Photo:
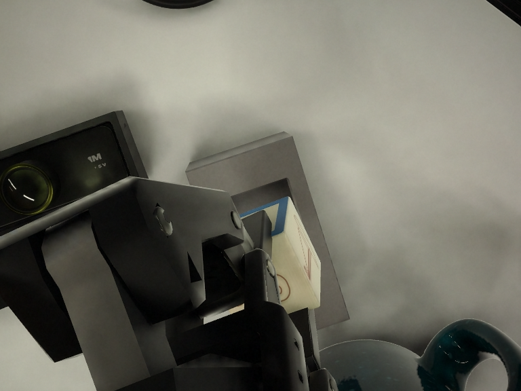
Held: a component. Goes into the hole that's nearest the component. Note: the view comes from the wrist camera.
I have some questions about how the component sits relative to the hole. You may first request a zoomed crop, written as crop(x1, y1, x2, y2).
crop(140, 150, 360, 370)
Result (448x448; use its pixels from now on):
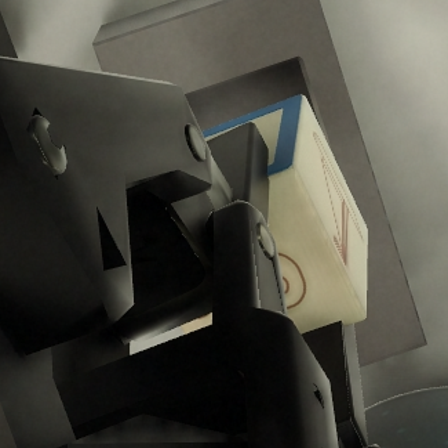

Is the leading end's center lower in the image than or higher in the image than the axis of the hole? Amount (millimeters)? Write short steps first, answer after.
Leading end at [263, 188], hole at [251, 153]
Gap along the axis ≈ 26.7 mm
Pushed straight in, it lands at [252, 156]
Its miss has a component of 2.8 px toward the bottom of the picture
Scale that way ≈ 4.79 px/mm
Offset = 2.8 / 4.79 = 0.6 mm
Answer: 0.6 mm lower

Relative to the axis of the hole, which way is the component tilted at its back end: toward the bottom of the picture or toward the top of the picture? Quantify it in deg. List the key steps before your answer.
Leading end at [263, 188]
10 mm back along its center line: [258, 215]
If it were straight, that would be at [267, 203]
The difference has a component of 12.7 px toward the bottom of the picture
At about 5.58 px/mm, that's 12.7 / 5.58 = 2.3 mm
Its back end leans asin(2.3 / 10) = 13° that way, so its leading end points toward the top of the picture
Answer: 13 degrees down

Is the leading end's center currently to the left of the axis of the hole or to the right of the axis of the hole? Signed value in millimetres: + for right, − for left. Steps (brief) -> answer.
Leading end at [263, 188], hole at [251, 153]
Gap along the axis ≈ 26.7 mm
Pushed straight in, it lands at [252, 156]
Its miss has a component of 1.4 px right
Scale that way ≈ 4.88 px/mm
Offset = 1.4 / 4.88 = 0.3 mm
Answer: 0.3

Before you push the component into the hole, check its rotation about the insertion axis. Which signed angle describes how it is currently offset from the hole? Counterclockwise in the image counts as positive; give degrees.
+6°

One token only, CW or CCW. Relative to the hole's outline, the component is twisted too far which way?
CCW

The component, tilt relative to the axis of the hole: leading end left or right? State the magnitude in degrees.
9 degrees right

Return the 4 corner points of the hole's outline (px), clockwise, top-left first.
[152, 104], [301, 55], [348, 201], [202, 250]

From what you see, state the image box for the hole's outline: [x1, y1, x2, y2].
[152, 55, 348, 250]
